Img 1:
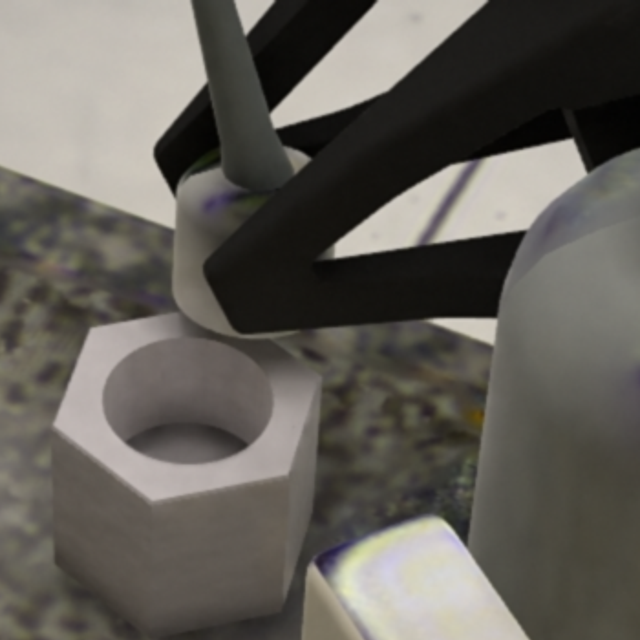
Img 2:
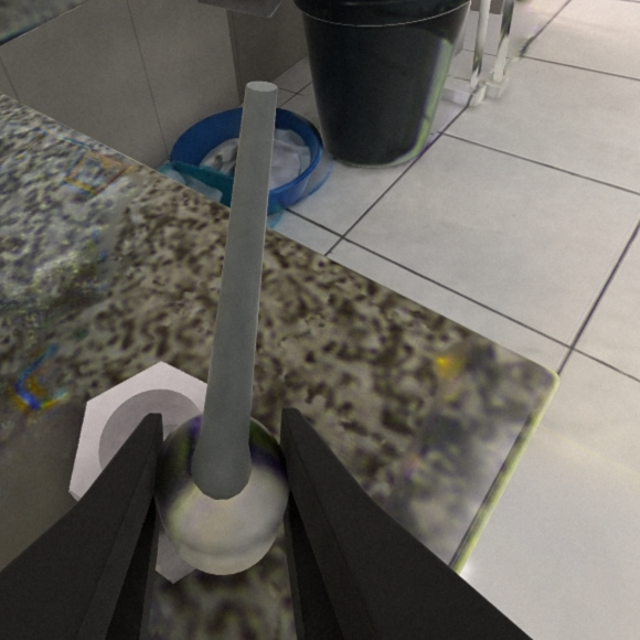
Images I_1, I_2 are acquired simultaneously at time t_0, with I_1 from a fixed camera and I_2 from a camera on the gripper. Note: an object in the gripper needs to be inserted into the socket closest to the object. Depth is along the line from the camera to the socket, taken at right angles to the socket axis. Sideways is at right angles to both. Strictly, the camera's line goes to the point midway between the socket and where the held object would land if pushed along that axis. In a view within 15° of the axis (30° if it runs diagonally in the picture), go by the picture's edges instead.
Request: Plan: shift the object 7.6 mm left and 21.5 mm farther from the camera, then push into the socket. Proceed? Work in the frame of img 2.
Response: Not yet. Tilt the object's top 5° left and 8° farther from the camera, pivoting on its bottom. Then make that move, and guide it straight in.
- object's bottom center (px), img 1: [251, 290]
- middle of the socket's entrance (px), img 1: [188, 399]
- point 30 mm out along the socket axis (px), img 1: [191, 262]
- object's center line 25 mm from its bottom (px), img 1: [261, 158]
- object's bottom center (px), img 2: [220, 502]
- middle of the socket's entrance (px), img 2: [152, 440]
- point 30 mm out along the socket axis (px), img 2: [118, 375]
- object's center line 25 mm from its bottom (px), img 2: [221, 463]
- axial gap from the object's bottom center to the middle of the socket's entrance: 3.3 mm
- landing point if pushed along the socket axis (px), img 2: [223, 508]
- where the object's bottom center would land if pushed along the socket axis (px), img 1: [250, 304]
